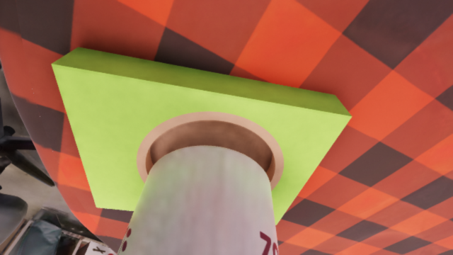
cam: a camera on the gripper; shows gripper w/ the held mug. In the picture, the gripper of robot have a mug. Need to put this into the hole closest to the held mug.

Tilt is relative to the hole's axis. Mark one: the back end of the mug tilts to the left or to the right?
left
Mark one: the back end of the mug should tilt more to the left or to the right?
right
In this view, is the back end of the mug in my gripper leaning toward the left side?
Yes
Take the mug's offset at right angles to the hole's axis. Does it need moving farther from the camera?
No.
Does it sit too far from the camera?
Yes.
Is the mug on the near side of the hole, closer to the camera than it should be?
No
